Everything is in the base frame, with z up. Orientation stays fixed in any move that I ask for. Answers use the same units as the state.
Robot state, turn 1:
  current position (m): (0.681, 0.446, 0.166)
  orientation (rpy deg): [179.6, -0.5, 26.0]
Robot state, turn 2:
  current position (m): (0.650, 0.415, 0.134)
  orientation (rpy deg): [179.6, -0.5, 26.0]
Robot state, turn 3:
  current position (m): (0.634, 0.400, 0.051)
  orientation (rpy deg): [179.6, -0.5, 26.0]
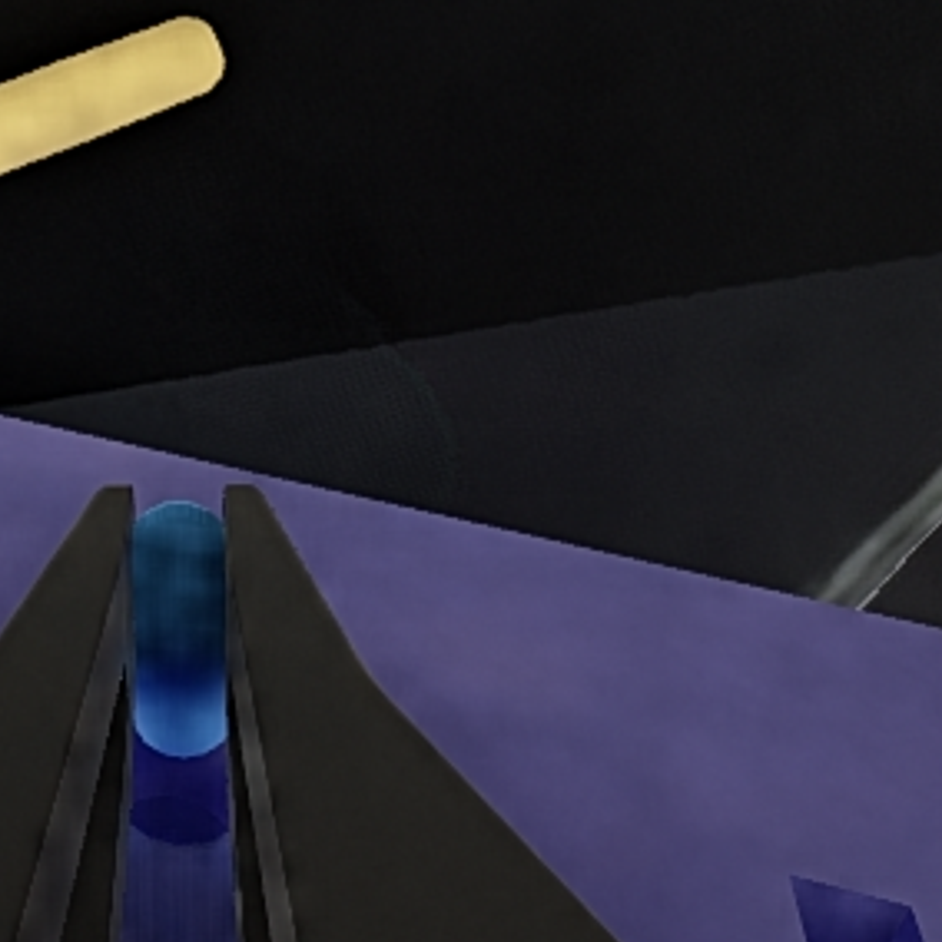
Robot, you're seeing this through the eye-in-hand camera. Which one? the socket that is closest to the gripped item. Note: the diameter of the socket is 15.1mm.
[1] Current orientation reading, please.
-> [179.6, -0.5, 26.0]
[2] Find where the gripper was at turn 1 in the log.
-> (0.681, 0.446, 0.166)
